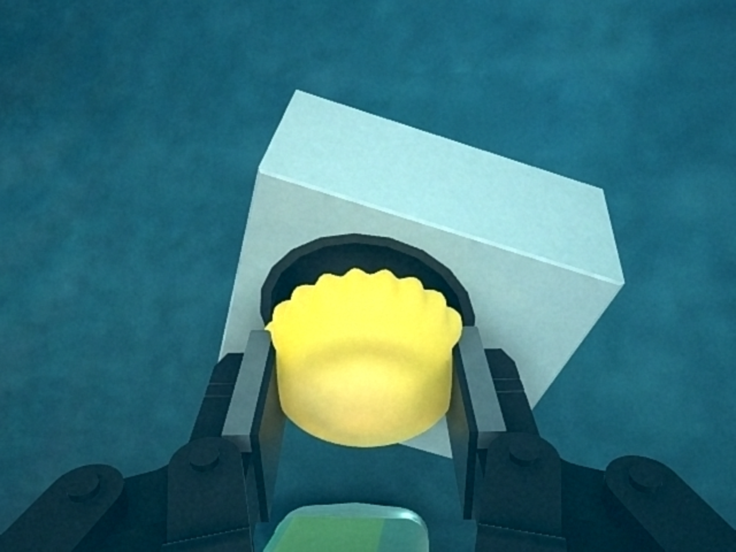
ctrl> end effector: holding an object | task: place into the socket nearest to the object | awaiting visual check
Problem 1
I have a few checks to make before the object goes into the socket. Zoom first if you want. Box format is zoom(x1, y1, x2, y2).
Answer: zoom(210, 170, 550, 510)
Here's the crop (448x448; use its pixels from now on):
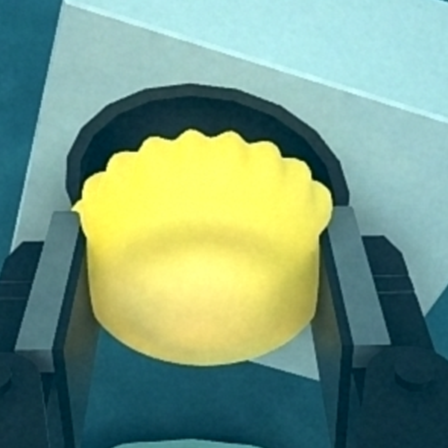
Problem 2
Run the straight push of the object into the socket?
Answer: Not yet. Swing the object's rear end 7.4° left, pivoting on its leading end. Shift the object 0.6 mm left and 2.1 mm away from the camera. Then guide it straight in.
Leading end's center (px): [204, 220]
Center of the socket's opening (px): [205, 198]
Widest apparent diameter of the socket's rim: 257 px
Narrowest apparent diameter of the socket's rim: 184 px
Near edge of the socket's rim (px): [224, 98]
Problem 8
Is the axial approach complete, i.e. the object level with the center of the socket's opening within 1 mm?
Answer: No
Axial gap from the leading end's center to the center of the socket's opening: 7.6 mm
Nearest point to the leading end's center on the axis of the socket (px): [199, 228]
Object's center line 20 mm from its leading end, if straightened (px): [187, 308]
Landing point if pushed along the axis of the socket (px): [209, 191]
